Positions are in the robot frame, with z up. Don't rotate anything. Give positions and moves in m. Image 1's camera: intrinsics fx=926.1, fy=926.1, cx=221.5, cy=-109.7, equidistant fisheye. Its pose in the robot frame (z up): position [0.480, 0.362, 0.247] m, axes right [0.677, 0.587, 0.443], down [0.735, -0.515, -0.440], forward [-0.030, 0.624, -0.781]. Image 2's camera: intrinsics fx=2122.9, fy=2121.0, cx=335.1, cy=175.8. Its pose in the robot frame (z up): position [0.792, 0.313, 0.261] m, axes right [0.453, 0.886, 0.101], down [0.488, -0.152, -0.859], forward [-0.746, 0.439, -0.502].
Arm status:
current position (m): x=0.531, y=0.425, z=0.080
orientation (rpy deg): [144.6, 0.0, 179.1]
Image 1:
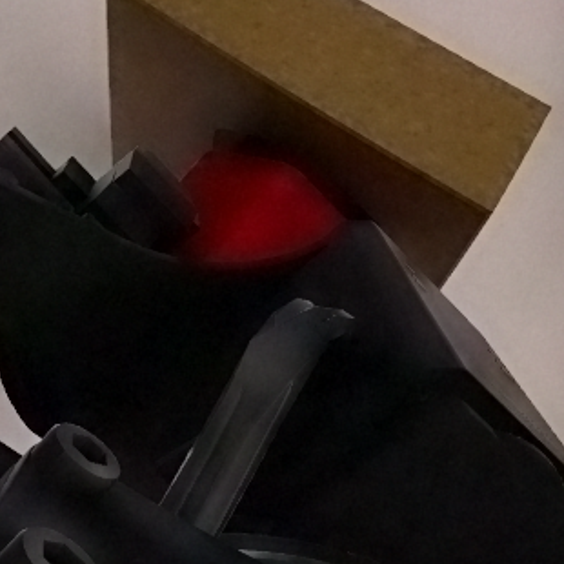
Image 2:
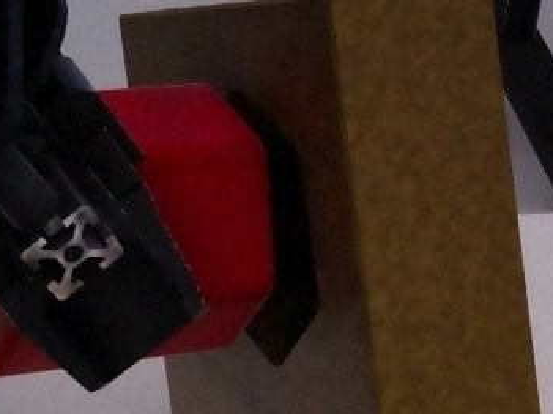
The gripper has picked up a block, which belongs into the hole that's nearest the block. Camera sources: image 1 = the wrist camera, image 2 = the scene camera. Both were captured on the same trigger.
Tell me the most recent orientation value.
[144.6, 0.0, 179.1]
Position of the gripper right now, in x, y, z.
x=0.531, y=0.425, z=0.080
